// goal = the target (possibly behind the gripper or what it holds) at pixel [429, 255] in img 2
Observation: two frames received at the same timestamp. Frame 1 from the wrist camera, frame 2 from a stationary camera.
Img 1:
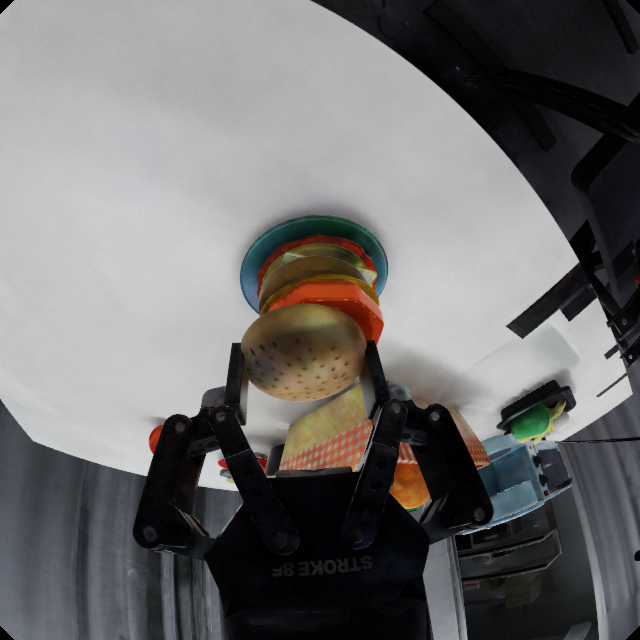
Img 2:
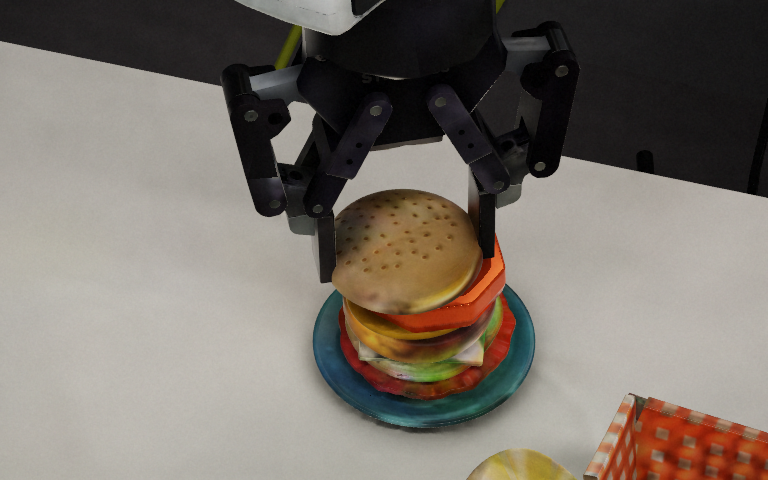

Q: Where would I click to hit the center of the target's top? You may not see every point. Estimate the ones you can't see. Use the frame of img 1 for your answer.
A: (325, 340)
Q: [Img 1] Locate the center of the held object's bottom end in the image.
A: (302, 349)
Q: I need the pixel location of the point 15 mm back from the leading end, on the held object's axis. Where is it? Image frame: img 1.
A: (304, 371)
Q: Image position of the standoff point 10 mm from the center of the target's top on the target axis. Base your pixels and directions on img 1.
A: (327, 355)
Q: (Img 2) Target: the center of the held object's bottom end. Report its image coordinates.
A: (402, 260)
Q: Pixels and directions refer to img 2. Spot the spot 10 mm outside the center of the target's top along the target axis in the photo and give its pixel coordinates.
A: (429, 239)
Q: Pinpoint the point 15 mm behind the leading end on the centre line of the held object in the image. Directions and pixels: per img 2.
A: (402, 234)
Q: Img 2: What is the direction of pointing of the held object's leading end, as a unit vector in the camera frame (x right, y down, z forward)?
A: [0.02, 0.74, 0.67]
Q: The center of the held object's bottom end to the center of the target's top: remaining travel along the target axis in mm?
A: 3.0 mm
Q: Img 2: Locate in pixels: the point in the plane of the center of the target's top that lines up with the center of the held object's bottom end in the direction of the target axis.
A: (402, 265)
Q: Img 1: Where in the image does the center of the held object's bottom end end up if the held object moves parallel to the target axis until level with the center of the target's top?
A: (302, 345)
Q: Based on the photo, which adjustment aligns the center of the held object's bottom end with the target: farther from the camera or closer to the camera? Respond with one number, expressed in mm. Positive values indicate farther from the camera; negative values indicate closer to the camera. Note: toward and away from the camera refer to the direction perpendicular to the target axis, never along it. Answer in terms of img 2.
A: 6.4
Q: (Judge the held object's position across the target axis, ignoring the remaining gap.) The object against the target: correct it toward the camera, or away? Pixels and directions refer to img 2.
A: away
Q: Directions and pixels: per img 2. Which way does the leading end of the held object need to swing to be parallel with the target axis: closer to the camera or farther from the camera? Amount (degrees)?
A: 4° farther
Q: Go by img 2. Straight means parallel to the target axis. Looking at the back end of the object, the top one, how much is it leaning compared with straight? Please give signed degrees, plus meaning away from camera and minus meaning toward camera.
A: +4°
